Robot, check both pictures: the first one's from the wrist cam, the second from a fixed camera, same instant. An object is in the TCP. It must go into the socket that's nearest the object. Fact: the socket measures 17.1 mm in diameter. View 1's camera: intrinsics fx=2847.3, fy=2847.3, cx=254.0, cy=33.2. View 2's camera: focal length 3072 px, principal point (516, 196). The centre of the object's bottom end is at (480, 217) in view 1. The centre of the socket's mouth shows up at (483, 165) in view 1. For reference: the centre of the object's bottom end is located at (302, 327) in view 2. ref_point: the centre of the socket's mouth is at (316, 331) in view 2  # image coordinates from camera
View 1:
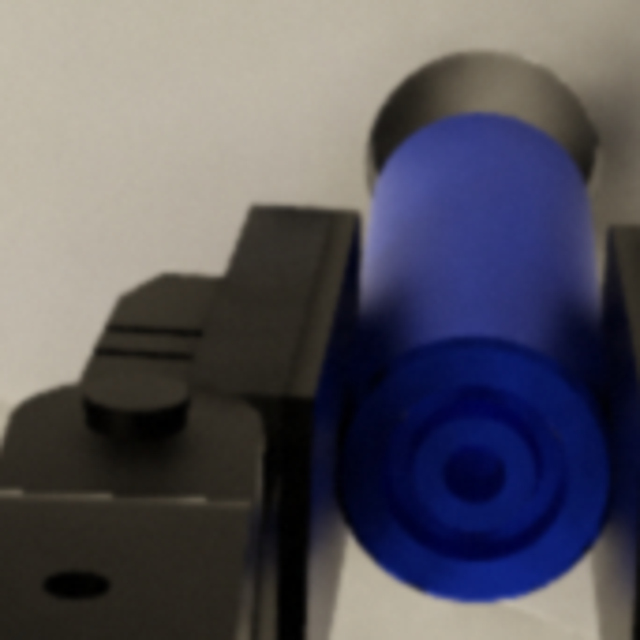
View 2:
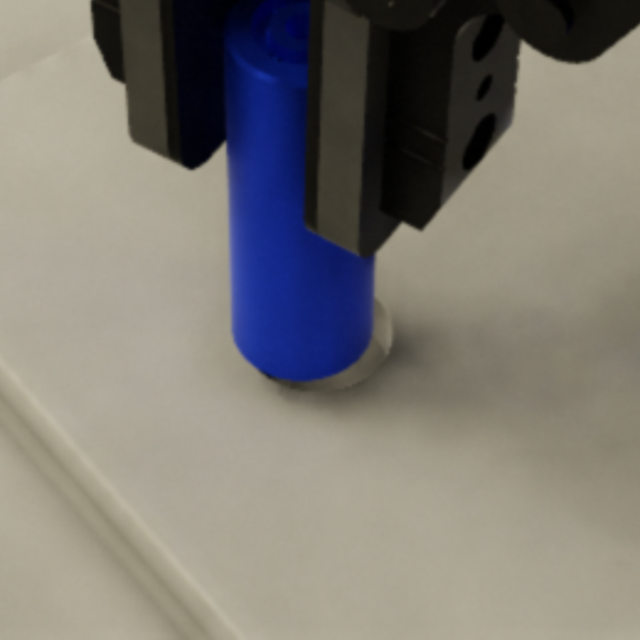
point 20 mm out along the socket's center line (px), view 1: (481, 240)
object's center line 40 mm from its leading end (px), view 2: (302, 88)
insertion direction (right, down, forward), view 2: [-0.07, 0.67, 0.74]
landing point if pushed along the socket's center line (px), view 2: (302, 347)
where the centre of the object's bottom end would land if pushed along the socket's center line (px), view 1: (481, 203)
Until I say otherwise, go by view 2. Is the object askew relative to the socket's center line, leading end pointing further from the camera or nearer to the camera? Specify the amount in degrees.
further, 1°
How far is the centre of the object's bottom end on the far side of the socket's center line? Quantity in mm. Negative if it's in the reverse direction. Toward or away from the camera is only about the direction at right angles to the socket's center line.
-2
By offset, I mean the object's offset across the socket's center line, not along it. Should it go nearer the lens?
No
